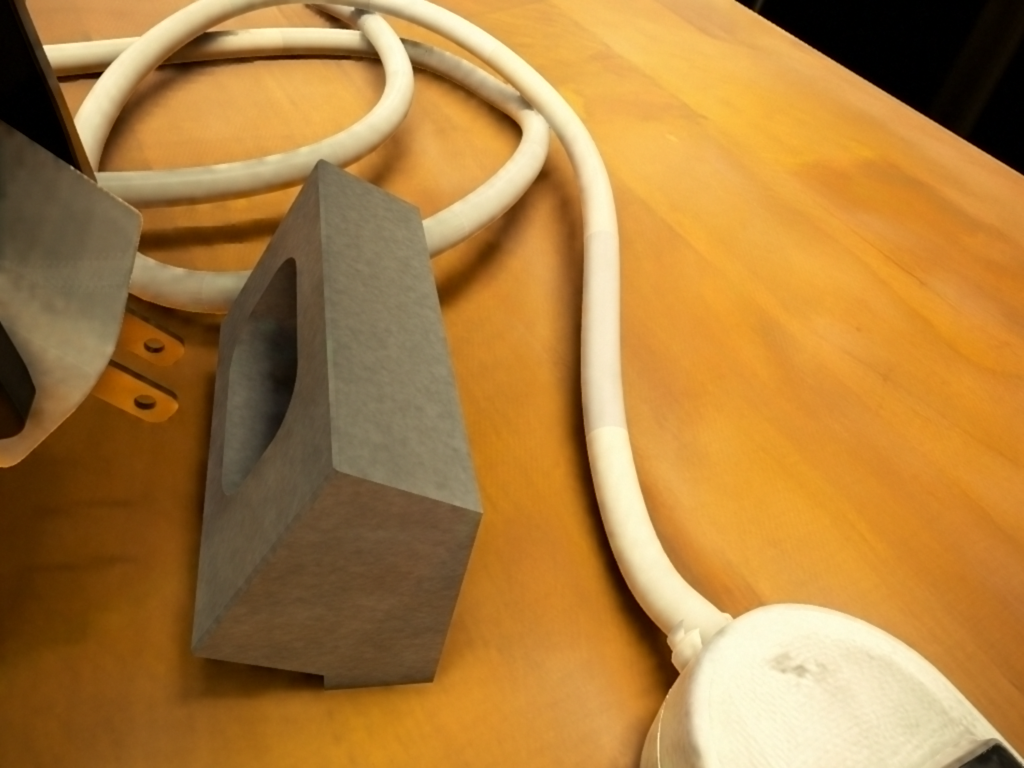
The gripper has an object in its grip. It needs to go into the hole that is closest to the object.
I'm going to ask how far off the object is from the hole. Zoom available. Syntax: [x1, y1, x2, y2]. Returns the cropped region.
[0, 188, 580, 768]
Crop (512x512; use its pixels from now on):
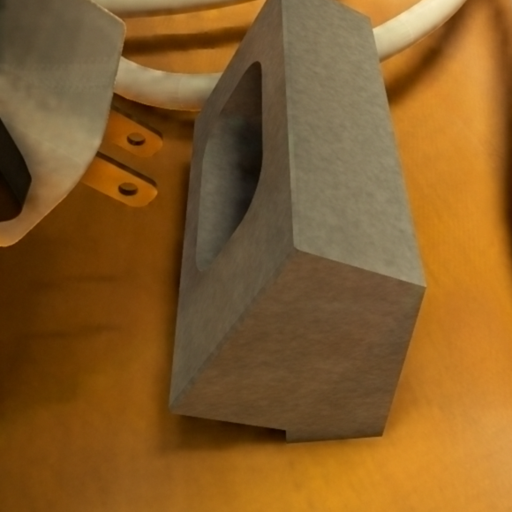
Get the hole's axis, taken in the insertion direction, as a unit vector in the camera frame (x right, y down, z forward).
[0.79, 0.32, 0.52]
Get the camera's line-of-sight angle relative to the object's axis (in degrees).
69.4°
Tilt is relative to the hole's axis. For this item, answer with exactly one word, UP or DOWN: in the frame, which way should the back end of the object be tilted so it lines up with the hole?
DOWN
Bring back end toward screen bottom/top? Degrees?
Toward screen bottom, 10.6°
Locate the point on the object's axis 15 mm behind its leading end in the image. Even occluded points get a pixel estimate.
(74, 129)
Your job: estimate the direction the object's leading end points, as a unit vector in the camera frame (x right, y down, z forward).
[0.62, 0.47, 0.63]
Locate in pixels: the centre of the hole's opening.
(229, 160)
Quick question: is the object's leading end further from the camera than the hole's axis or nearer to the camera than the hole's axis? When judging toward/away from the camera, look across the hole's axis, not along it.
Nearer
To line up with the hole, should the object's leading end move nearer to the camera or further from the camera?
Further
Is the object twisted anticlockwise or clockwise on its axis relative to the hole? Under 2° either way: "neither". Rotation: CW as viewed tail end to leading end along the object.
neither
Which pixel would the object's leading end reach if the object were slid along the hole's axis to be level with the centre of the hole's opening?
(224, 194)
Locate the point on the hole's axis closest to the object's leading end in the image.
(162, 137)
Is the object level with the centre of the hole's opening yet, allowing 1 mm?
No
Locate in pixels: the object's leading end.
(154, 172)
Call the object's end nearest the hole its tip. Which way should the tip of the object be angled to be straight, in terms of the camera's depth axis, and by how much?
Toward the camera, 10.1°
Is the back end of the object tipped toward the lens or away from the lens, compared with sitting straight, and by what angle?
Toward the lens, 10.1°
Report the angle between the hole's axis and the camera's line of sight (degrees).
74.8°
